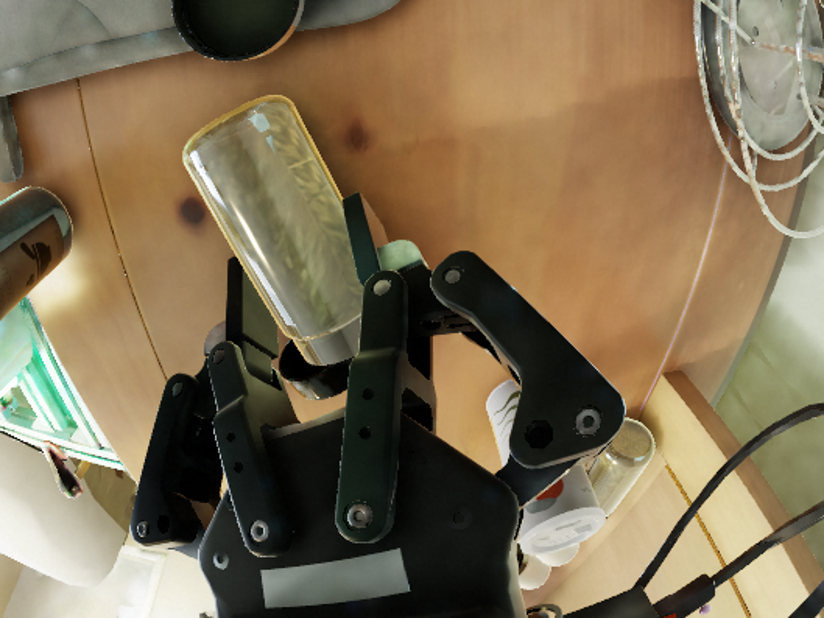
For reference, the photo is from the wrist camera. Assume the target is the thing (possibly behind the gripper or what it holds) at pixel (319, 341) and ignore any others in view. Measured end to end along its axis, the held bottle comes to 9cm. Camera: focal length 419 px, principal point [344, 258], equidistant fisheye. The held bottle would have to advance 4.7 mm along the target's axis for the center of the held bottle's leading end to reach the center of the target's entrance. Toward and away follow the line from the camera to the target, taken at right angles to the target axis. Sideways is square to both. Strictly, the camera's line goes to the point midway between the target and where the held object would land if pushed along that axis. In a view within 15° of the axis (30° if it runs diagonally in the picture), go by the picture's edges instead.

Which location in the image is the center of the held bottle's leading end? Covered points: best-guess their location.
[348, 331]
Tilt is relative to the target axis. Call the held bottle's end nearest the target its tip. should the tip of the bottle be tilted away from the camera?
yes
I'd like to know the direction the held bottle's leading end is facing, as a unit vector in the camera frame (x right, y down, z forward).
[0.45, 0.85, 0.27]
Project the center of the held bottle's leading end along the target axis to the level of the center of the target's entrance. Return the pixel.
[355, 339]
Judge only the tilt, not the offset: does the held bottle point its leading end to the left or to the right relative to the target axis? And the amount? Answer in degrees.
Left, 7 deg
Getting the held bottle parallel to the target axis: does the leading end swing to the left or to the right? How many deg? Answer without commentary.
Right, 7 deg
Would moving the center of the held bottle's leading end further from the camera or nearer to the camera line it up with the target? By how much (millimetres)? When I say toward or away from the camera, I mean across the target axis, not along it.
Further, 17 mm
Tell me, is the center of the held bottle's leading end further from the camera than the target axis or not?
No
